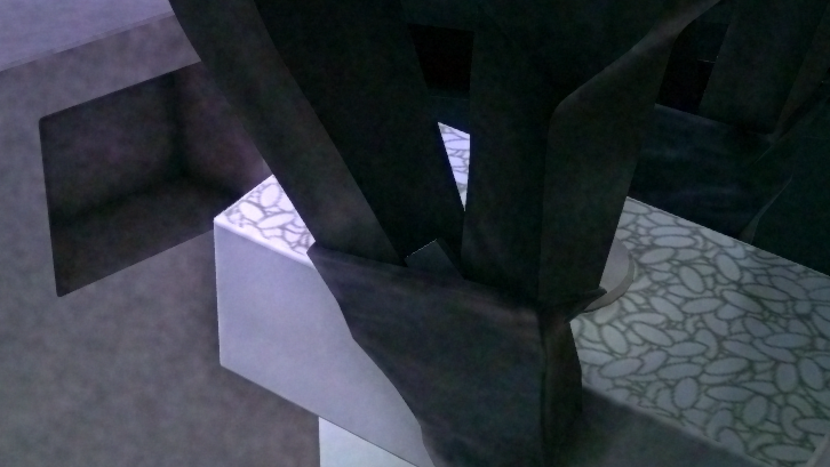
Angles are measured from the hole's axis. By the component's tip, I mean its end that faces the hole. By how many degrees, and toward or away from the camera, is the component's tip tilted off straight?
11 degrees, toward the camera.
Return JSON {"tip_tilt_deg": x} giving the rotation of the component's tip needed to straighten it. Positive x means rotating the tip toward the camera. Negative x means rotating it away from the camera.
{"tip_tilt_deg": -11}
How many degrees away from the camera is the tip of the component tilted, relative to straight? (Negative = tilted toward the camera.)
-11°
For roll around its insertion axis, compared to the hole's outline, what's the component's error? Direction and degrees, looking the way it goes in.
Counterclockwise 7°
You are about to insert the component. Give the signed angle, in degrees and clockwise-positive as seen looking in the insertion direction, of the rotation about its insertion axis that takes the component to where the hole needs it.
+7°
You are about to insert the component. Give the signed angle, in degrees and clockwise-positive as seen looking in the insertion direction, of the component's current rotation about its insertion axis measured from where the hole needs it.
-7°
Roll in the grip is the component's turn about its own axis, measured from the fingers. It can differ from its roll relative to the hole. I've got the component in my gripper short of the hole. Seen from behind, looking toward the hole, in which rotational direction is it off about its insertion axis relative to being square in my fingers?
Counter-clockwise
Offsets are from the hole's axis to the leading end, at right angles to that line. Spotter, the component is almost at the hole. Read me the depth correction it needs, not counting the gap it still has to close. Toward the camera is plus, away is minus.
+15.5 mm
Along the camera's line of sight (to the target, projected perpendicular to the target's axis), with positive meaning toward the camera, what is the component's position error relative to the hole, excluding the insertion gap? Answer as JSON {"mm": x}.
{"mm": -15.5}
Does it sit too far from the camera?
Yes.
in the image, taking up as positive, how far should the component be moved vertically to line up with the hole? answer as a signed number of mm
+0.8 mm
